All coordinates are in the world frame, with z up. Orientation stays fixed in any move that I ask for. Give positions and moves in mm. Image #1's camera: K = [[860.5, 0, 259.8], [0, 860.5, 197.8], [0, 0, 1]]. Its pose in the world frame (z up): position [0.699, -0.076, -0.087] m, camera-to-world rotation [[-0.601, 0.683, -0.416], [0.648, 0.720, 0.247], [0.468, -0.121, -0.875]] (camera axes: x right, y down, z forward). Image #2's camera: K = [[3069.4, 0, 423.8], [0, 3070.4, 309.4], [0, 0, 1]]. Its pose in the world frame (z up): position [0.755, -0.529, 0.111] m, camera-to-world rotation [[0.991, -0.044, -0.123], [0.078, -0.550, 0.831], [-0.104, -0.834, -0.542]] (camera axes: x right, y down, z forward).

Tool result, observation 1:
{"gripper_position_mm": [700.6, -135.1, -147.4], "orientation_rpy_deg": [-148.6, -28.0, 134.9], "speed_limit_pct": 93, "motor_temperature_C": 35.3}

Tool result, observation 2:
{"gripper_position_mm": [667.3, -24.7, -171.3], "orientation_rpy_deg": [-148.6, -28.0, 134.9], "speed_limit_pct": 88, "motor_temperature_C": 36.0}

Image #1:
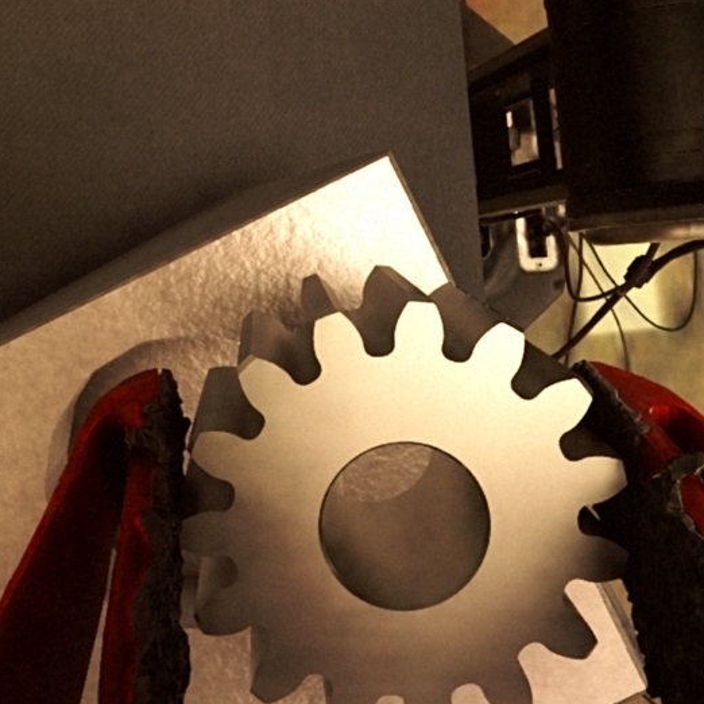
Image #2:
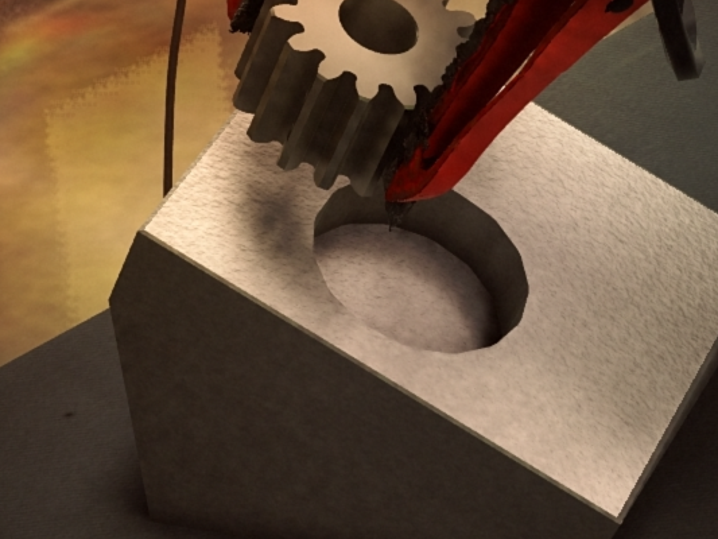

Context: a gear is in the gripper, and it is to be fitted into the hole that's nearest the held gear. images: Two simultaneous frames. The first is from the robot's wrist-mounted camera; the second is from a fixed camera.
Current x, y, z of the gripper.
[667.3, -24.7, -171.3]
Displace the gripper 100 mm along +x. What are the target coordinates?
[767.3, -24.7, -171.3]
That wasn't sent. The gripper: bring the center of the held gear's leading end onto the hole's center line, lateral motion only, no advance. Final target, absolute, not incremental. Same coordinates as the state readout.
[691.2, -28.8, -184.7]
